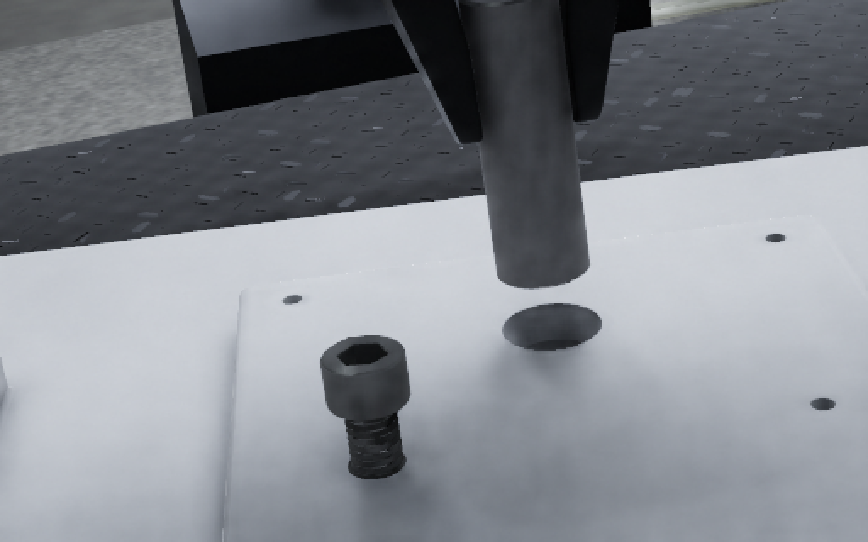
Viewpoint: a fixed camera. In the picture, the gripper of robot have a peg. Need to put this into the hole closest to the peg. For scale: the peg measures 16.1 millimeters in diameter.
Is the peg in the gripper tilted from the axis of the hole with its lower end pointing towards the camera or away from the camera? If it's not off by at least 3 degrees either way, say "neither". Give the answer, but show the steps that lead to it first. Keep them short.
If it were straight, the peg would be seen about 64° from end-on
It's seen about 68° from end-on
Its top leans 68 - 64 = 4° away from the camera, so its lower end points towards the camera
=> Towards

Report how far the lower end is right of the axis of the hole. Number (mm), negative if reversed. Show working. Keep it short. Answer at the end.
Lower end at (543, 271), hole at (551, 325)
Gap along the axis ≈ 10.4 mm
Pushed straight in, it lands at (548, 325)
Its miss has a component of 3.1 px left
Scale that way ≈ 5.77 px/mm
Offset = 3.1 / 5.77 = 0.5 mm
=> -0.5

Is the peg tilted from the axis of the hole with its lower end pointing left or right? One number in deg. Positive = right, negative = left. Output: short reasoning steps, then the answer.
Lower end at (543, 271)
30 mm back along its center line: (522, 104)
If it were straight, that would be at (528, 107)
The difference has a component of 6.5 px left
At about 6.09 px/mm, that's 6.5 / 6.09 = 1.1 mm
Its top leans asin(1.1 / 30) = 2° that way, so its lower end points right
=> 2

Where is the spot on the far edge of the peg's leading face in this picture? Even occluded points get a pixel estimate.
(542, 254)

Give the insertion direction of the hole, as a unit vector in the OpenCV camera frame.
[0.11, 0.90, 0.43]

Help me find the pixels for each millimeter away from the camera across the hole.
2.7
